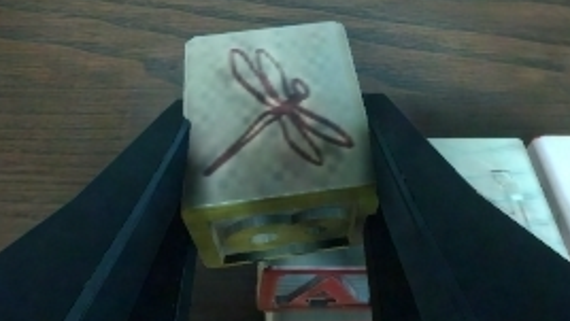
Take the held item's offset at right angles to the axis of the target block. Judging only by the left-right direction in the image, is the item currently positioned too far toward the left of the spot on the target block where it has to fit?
Yes
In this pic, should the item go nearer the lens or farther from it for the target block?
Farther
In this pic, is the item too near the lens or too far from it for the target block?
Too near
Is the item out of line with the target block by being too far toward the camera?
Yes
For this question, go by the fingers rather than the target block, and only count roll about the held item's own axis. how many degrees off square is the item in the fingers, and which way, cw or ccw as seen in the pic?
7° ccw
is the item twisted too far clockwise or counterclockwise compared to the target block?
counterclockwise
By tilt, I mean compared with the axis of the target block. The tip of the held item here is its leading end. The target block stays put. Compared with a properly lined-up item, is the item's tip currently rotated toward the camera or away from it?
The tip is rotated 4° away from the camera.
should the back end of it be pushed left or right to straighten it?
right
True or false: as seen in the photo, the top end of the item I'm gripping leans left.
True
